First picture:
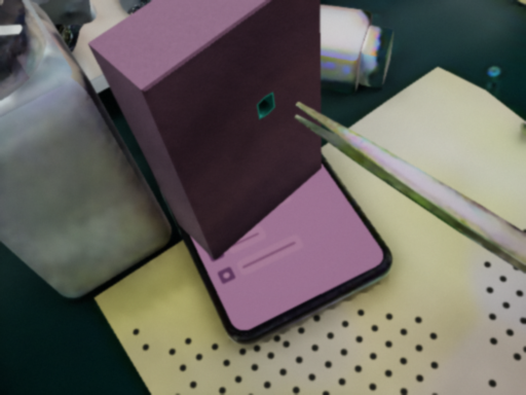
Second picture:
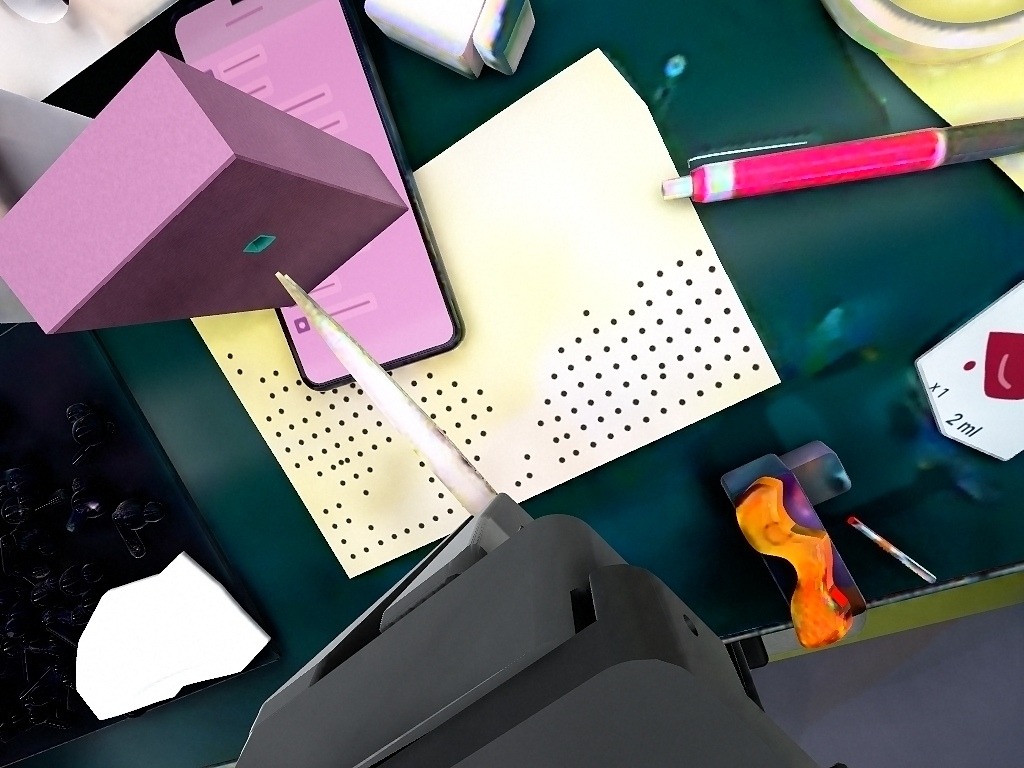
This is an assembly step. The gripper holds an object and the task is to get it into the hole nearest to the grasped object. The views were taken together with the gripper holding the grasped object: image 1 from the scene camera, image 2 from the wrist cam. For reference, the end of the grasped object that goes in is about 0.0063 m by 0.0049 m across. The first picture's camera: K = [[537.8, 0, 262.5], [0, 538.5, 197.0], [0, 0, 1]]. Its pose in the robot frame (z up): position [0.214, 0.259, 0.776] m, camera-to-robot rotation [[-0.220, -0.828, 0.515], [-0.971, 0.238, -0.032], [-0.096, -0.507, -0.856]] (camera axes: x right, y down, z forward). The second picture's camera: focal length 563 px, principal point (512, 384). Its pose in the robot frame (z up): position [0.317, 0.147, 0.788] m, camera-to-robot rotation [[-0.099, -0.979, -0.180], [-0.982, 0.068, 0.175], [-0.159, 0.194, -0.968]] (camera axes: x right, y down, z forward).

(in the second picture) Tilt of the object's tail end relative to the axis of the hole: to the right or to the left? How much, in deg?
5° right

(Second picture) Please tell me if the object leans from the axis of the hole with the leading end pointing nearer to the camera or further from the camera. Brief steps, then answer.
If it were straight, the object would be seen about 73° from end-on
It's seen about 71° from end-on
Its tail end leans 73 - 71 = 2° nearer to the camera, so its leading end points further from the camera
So: further

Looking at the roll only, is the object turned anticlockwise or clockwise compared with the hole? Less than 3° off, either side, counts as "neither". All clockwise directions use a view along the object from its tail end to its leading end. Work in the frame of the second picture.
clockwise

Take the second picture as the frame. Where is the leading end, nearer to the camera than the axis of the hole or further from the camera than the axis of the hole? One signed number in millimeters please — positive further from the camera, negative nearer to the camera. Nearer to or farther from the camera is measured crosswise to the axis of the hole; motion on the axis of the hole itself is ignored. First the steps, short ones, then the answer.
The second picture: leading end at (280, 274), hole at (259, 243)
The first picture: leading end at (296, 109), hole at (266, 105)
Let g be the gap along the axis, d the offset away from the second picture's camera, and s the offset to the right in the second picture
s ≈ -0.3 mm
In the second picture it looks 9.4 mm out along the axis: 0.94 g + 0.35 d = 9.4
In the first picture it looks -4.9 mm across the axis (down is positive): 0.8 d - 0.6 s = -4.9
Solving: g = 12.4 mm, d = -6.4 mm
So: -6.4
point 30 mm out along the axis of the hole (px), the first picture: (330, 155)
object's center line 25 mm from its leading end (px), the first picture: (359, 149)
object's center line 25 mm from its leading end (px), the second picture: (340, 341)
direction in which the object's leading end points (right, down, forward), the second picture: [-0.65, -0.76, -0.06]
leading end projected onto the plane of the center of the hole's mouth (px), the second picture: (253, 237)
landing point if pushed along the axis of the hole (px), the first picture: (270, 90)

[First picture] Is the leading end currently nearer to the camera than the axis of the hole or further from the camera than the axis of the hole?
nearer

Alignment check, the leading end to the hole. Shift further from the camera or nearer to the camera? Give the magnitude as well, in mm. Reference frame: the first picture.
3.9 mm further

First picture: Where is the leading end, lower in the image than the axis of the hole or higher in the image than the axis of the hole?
higher

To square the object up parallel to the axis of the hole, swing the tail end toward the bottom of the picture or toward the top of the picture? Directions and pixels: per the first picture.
down

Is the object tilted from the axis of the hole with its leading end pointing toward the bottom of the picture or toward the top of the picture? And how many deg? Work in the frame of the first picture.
4° down

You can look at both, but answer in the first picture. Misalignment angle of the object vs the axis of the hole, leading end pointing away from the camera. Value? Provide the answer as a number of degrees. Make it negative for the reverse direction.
-3
